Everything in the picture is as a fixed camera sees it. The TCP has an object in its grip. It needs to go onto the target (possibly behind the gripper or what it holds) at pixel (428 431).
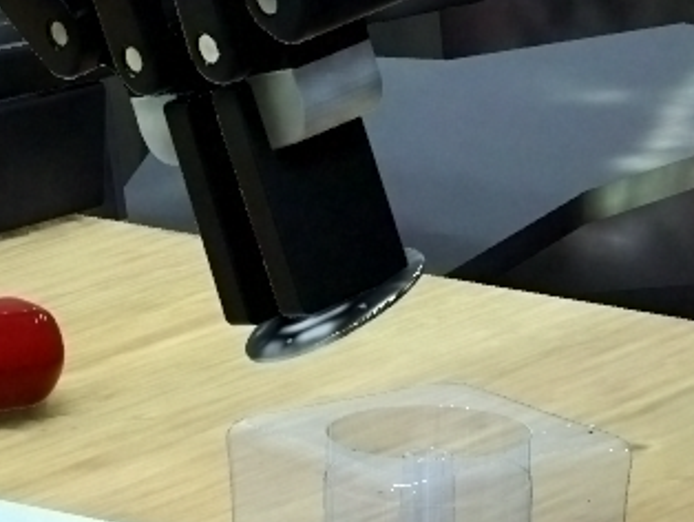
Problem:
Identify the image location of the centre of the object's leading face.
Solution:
(336, 308)
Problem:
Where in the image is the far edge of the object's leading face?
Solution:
(334, 277)
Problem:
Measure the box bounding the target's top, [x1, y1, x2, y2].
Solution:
[217, 376, 643, 489]
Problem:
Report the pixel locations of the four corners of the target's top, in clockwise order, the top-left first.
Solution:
(217, 419), (455, 376), (643, 442), (399, 489)
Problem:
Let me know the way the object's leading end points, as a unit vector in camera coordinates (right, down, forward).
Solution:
[0.48, 0.85, 0.23]
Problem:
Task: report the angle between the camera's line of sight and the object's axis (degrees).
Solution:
73.6°
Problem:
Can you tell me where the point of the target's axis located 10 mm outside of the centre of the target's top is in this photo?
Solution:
(429, 367)
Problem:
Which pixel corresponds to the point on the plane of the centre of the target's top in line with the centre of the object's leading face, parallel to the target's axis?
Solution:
(335, 387)
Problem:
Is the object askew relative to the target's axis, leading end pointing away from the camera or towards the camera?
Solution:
Away
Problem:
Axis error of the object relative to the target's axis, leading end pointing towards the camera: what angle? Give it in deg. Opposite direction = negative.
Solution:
-4.9
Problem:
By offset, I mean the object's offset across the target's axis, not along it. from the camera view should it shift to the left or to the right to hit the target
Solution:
to the right
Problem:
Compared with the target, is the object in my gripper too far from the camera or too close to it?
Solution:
It's too far from the camera.
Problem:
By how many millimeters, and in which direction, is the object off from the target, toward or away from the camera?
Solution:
24.5 mm away from the camera
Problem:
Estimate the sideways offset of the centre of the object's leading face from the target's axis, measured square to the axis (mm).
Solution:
28.4 mm
